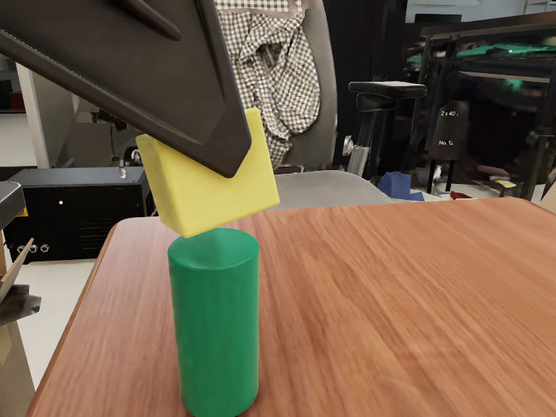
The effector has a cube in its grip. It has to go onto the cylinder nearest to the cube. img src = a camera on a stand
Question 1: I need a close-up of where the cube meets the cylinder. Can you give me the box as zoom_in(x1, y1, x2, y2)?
zoom_in(130, 110, 310, 290)
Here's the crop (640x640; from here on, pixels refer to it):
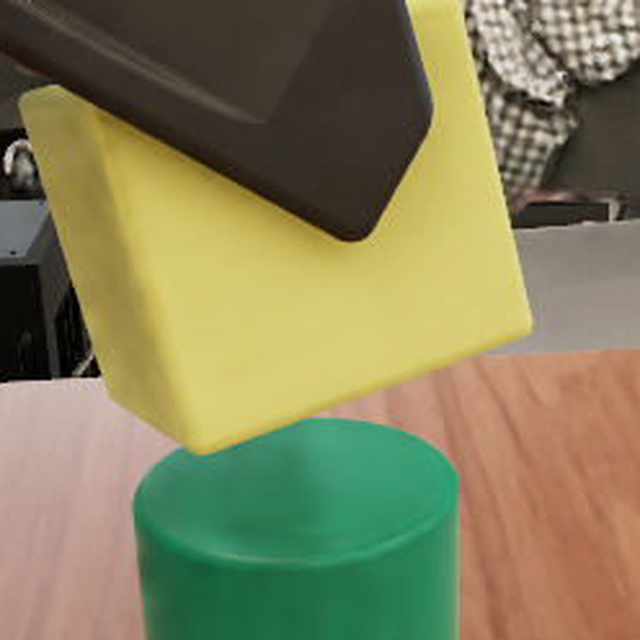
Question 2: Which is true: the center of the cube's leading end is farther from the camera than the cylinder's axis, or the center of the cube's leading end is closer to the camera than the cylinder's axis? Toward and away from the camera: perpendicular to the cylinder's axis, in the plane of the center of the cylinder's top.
Closer
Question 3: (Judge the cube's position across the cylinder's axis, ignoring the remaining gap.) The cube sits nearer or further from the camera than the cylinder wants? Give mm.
Nearer, 2.1 mm.
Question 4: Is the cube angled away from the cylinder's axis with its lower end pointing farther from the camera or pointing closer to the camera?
Closer
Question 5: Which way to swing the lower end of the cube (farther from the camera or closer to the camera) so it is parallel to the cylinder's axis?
Farther
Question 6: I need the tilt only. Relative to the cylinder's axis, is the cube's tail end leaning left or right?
Left
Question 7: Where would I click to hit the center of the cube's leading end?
[314, 371]
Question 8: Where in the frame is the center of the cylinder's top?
[298, 479]
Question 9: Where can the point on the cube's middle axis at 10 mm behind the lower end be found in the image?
[283, 262]
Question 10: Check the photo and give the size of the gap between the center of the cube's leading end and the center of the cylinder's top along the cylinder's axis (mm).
11.5 mm
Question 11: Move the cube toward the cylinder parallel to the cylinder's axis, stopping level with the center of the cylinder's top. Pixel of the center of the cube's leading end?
[319, 489]
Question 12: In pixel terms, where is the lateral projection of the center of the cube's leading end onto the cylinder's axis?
[292, 363]
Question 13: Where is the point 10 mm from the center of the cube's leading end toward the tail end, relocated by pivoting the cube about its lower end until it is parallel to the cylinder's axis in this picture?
[309, 262]
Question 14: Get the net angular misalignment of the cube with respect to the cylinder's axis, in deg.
16°
